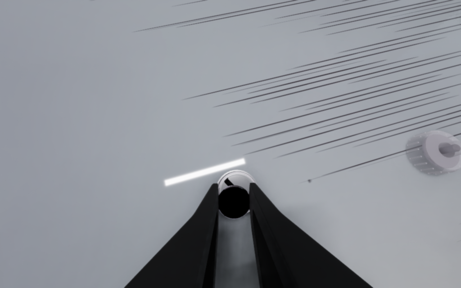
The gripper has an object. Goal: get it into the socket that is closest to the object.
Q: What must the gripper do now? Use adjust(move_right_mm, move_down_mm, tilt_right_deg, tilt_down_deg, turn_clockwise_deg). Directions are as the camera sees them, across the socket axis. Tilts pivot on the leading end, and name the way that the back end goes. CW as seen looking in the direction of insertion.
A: adjust(2.7, -5.5, 0, -19, 0)

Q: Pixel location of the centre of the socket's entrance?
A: (237, 191)

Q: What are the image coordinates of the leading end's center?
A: (233, 200)

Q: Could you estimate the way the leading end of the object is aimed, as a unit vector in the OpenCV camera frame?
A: [-0.02, -0.05, 1.00]

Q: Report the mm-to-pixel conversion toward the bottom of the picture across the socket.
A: 1.6

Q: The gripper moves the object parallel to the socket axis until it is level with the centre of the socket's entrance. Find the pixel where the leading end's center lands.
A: (233, 200)
